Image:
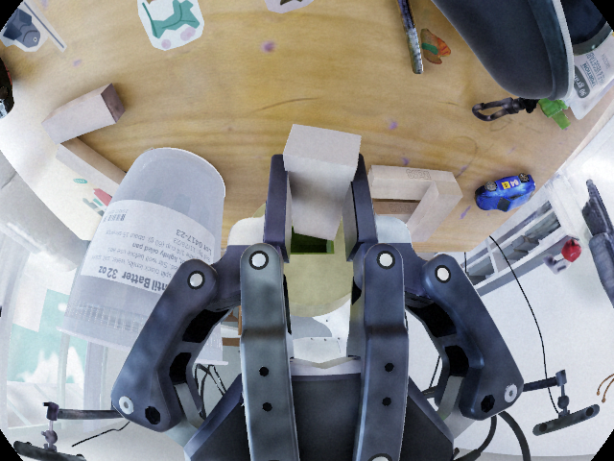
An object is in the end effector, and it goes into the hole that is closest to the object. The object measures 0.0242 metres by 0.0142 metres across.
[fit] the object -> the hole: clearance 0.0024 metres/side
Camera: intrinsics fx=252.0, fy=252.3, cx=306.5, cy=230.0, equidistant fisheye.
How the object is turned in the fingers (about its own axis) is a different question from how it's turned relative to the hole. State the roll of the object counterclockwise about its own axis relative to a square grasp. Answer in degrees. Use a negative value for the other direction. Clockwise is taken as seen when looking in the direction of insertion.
-13
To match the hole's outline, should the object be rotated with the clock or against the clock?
against
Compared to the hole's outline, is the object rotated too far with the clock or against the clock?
with
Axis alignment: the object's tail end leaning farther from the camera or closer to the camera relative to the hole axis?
Closer
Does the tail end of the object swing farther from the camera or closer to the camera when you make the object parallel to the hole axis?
Farther
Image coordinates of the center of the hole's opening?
(308, 239)
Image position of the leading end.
(316, 226)
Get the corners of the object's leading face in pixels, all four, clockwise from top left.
(299, 211), (338, 219), (334, 241), (294, 233)
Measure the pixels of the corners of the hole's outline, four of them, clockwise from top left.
(287, 227), (329, 227), (331, 252), (286, 252)
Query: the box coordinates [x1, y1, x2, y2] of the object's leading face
[294, 211, 338, 241]
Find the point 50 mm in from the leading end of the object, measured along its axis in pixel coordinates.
(320, 183)
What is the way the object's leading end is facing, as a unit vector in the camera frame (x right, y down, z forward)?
[0.00, 0.34, 0.94]
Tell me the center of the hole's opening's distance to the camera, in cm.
16.6 cm
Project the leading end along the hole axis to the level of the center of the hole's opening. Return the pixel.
(315, 240)
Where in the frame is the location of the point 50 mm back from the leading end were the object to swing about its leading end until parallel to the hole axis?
(322, 166)
